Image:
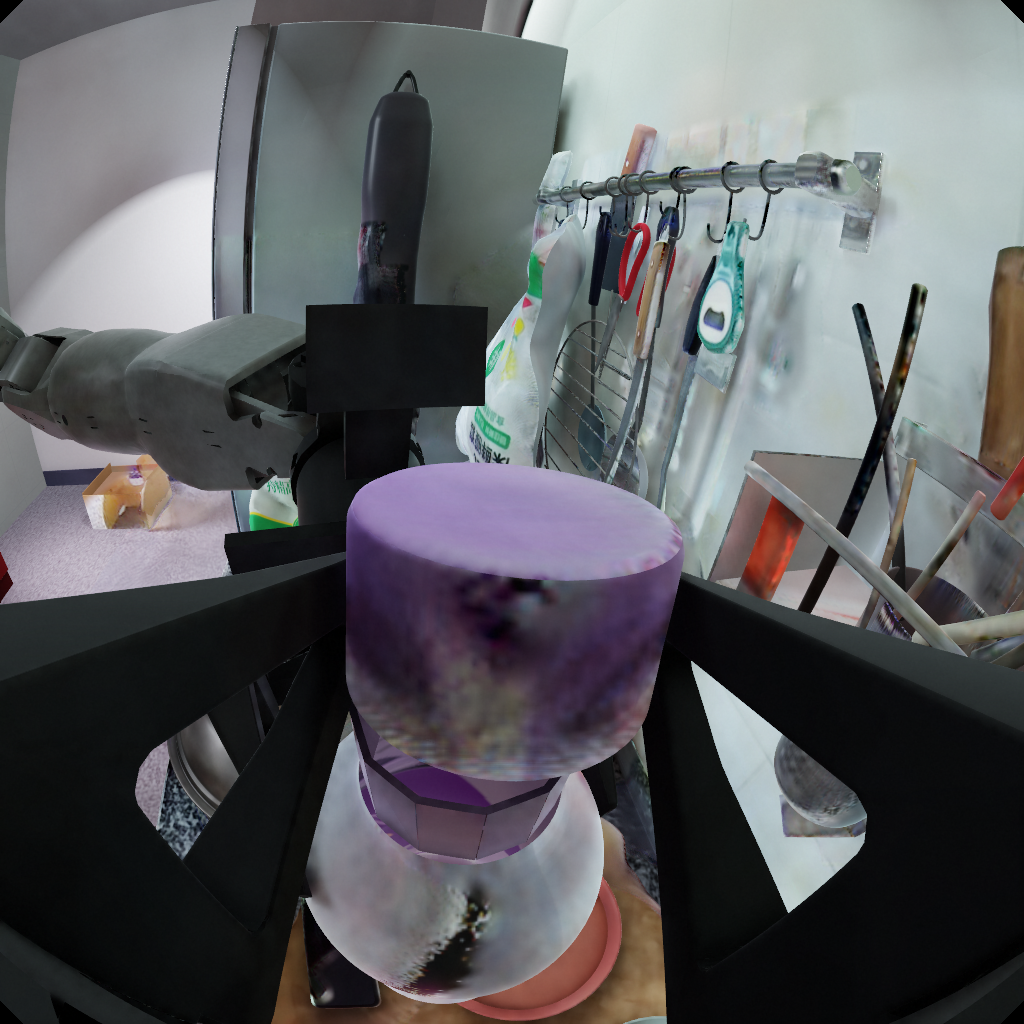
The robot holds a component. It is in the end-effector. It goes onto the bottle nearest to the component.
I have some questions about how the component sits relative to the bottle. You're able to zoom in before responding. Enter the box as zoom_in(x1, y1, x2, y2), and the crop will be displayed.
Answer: zoom_in(230, 400, 830, 1000)
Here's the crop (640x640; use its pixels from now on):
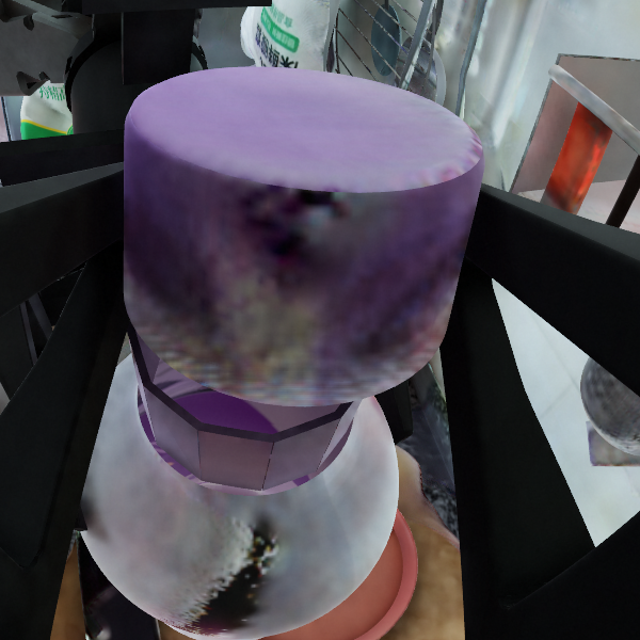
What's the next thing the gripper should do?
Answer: Swing the component's back end 13° toward the camera, pivoting on its leading end. Shift the component 4.2 mm left. Then slide it straight on.
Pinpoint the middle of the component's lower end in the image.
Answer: (288, 284)
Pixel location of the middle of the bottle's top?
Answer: (255, 327)
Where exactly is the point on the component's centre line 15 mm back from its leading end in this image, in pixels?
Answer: (298, 197)
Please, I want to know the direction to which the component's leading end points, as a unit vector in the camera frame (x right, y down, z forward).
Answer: [-0.11, 0.94, 0.32]
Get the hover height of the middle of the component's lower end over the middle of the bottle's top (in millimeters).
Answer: 12.3
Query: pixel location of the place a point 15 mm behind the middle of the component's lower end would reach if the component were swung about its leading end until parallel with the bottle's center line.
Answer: (300, 211)
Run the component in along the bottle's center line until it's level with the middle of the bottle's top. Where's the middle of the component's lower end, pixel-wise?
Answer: (280, 331)
